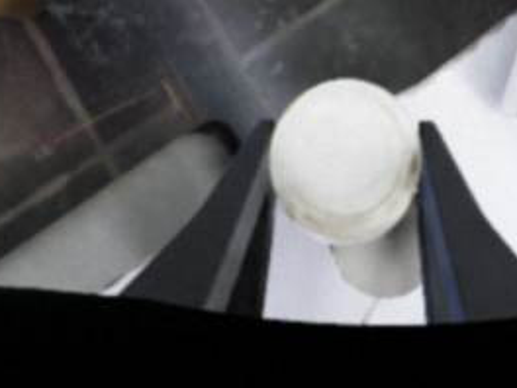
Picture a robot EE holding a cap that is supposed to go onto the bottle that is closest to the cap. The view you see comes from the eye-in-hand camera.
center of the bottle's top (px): (386, 239)
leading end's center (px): (346, 167)
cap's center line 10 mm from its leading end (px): (344, 157)
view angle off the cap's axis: 11°
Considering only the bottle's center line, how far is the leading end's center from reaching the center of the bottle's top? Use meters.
Hard to tell when looking along the axis: about 0.0000 to 0.0100 m. A look from the side would help.
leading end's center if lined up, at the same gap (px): (387, 244)
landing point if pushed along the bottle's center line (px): (346, 165)
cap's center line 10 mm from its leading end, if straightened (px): (345, 171)
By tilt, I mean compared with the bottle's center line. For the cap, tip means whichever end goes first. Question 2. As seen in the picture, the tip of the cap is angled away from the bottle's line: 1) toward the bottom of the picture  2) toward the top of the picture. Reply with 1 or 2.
1
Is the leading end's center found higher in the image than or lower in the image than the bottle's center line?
higher
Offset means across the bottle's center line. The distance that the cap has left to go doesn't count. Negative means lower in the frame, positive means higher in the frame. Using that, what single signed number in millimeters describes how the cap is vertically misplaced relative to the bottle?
+16.0 mm
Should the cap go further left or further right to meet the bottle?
right
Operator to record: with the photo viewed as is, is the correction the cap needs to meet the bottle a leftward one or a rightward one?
Rightward
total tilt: 15°
